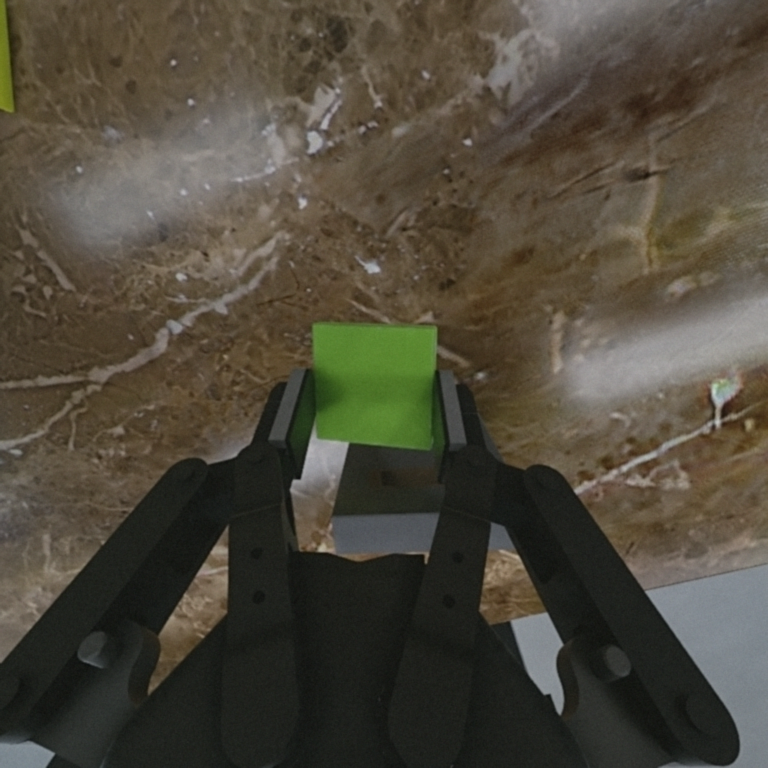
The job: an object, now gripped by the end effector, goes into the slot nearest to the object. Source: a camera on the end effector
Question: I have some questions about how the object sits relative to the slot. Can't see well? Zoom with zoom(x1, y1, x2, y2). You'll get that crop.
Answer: zoom(160, 220, 520, 580)
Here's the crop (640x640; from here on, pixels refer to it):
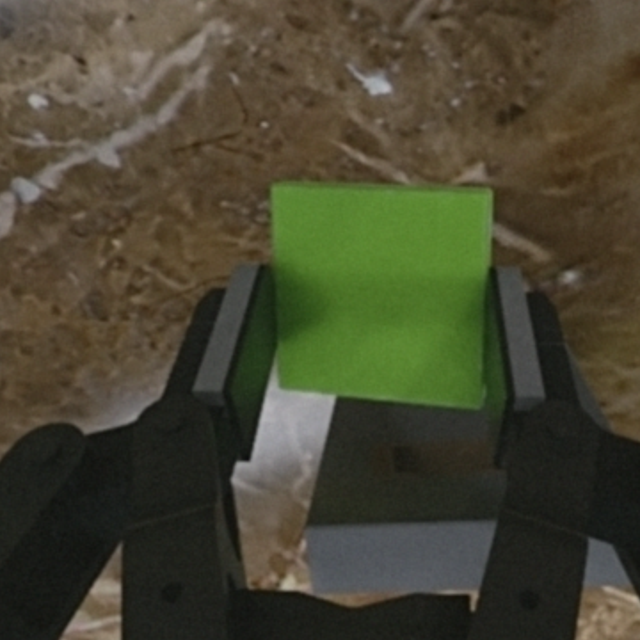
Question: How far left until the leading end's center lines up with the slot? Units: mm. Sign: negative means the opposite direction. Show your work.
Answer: Leading end at [380, 392], slot at [487, 455]
Gap along the axis ≈ 24.9 mm
Pushed straight in, it lands at [387, 481]
Its miss has a component of 101.0 px left
Scale that way ≈ 3.91 px/mm
Offset = 101.0 / 3.91 = 25.8 mm
Final answer: -25.8
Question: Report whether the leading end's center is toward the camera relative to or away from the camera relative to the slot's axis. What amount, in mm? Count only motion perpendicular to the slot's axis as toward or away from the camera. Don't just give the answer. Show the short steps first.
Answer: Leading end at [380, 392], slot at [487, 455]
Gap along the axis ≈ 24.9 mm
Pushed straight in, it lands at [387, 481]
Its miss has a component of 22.3 px toward the camera
Scale that way ≈ 2.37 px/mm
Offset = 22.3 / 2.37 = 9.4 mm
Final answer: toward, 9.4 mm
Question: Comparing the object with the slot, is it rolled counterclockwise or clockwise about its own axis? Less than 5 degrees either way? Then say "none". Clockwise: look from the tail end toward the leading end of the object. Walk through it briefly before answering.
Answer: Across its leading end, its midline runs from [284, 383] to [483, 402]
Matched to the slot, that would run from [279, 390] to [483, 395]
So it's rolled about 10° clockwise
Final answer: clockwise
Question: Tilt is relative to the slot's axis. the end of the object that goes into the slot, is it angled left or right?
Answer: left
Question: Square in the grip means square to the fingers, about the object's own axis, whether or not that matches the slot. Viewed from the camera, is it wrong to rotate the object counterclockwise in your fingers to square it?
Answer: No
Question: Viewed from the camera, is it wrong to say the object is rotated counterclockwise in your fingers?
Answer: Yes
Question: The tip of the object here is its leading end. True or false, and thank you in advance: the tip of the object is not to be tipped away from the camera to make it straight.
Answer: False
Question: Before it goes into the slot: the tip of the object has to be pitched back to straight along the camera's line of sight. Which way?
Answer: Away from the lens
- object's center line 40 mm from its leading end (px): [382, 224]
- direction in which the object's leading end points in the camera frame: [-0.01, 0.97, 0.24]
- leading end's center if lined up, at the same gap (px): [486, 370]
